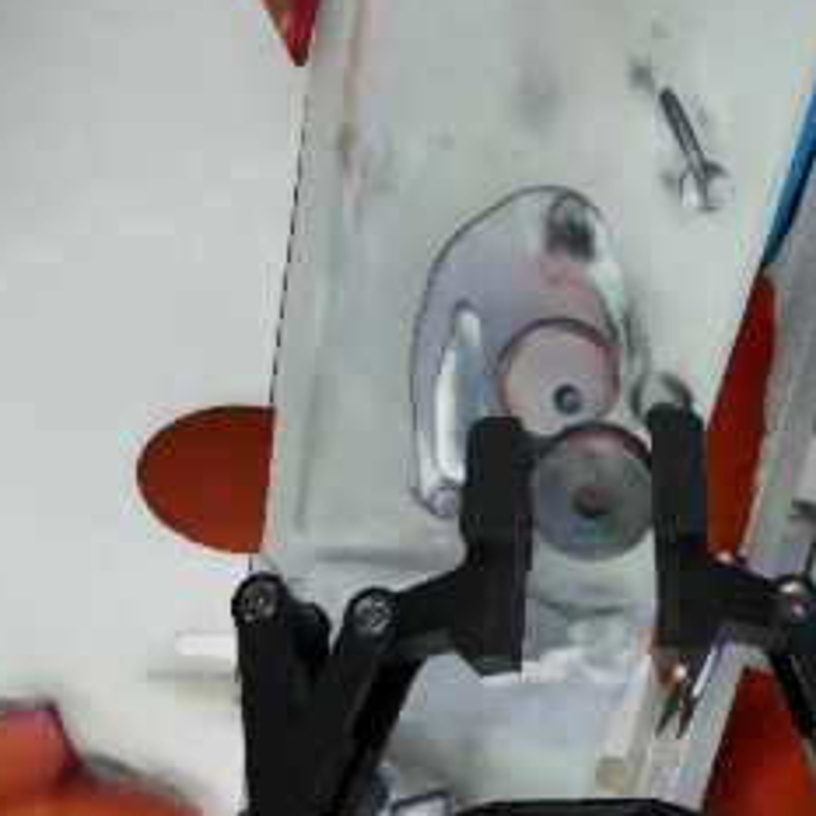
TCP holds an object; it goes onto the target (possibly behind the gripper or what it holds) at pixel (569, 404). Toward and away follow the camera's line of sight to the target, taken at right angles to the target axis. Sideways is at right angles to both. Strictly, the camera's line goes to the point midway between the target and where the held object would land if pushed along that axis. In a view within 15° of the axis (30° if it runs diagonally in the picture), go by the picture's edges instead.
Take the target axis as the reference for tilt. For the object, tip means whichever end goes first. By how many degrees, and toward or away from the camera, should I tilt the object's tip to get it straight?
9 degrees, toward the camera.
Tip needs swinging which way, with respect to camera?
Toward the camera.
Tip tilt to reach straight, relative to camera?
9° toward the camera.
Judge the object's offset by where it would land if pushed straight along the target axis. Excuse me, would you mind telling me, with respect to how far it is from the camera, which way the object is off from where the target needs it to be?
Too far from the camera
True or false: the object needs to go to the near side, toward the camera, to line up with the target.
True
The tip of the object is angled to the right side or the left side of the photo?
It is angled to the right side.
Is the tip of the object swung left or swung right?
It's swung right.
